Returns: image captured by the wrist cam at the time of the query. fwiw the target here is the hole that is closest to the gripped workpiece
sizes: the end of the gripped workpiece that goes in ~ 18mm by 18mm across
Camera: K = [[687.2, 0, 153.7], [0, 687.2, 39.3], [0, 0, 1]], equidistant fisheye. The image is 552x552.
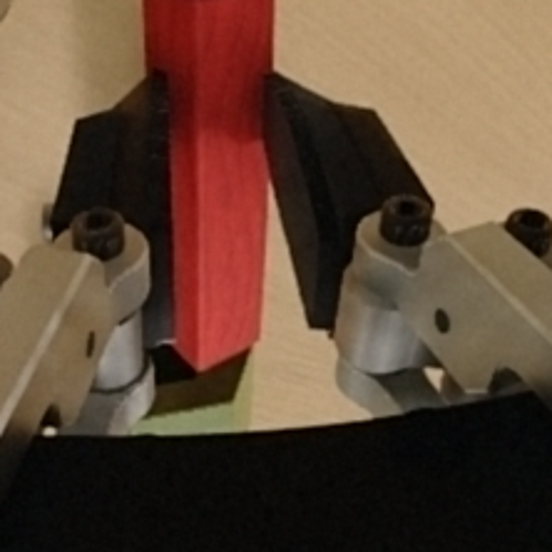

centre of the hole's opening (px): [163, 357]
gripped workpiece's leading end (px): [208, 337]
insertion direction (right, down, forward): [0.04, 0.97, 0.22]
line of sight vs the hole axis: 51°
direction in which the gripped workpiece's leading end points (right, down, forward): [0.04, 0.95, 0.32]

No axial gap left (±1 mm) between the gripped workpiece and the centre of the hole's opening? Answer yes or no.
no
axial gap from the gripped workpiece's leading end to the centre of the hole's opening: 11.9 mm
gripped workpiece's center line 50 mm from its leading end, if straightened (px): [206, 132]
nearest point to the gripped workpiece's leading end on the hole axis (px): [161, 319]
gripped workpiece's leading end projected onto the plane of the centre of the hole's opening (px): [208, 376]

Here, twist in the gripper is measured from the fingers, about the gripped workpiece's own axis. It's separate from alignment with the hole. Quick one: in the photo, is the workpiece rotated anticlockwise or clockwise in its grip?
It's rotated anticlockwise in its grip.

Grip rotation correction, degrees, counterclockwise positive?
-32°

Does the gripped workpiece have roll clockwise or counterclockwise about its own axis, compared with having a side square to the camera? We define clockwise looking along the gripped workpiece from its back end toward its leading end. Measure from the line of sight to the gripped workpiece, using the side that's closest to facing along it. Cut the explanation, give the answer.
counterclockwise

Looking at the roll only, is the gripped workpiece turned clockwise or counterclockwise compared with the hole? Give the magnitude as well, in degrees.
counterclockwise, 19°

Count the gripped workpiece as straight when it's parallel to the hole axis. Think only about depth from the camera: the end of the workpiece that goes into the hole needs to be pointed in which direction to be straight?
Toward the camera

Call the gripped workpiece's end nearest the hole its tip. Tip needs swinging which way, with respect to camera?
Toward the camera.

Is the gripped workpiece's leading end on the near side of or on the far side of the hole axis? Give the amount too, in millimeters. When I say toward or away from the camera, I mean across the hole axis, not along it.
near side, 7.7 mm

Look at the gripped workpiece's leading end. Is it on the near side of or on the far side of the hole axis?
near side

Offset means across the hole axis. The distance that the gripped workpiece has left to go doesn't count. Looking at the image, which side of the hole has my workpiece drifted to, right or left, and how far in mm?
Right, 10.8 mm

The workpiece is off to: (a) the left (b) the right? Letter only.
b
